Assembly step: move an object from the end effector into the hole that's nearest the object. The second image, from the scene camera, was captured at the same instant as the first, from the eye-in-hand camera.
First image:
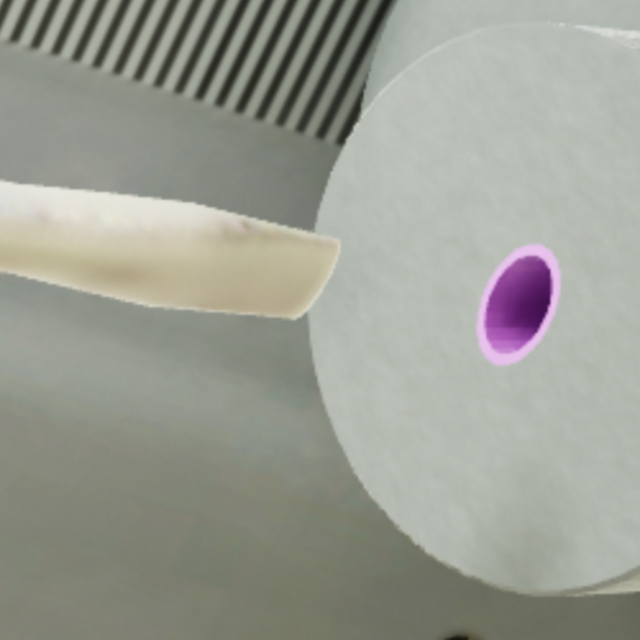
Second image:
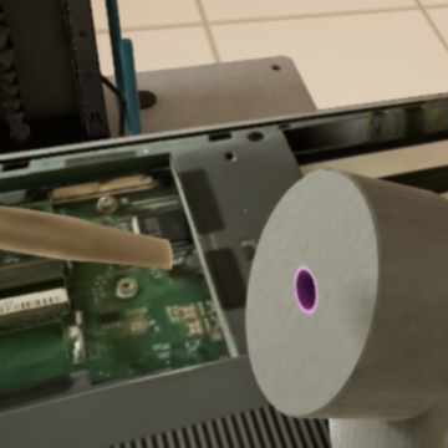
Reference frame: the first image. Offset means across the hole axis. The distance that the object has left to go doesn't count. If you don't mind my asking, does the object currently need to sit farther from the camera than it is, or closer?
farther
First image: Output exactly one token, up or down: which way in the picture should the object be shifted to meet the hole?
down
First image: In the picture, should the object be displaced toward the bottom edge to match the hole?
Yes
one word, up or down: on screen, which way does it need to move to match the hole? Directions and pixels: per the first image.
down
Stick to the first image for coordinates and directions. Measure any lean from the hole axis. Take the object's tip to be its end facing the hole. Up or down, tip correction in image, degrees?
Up 4.7°
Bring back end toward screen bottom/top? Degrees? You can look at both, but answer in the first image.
Toward screen bottom, 4.7°
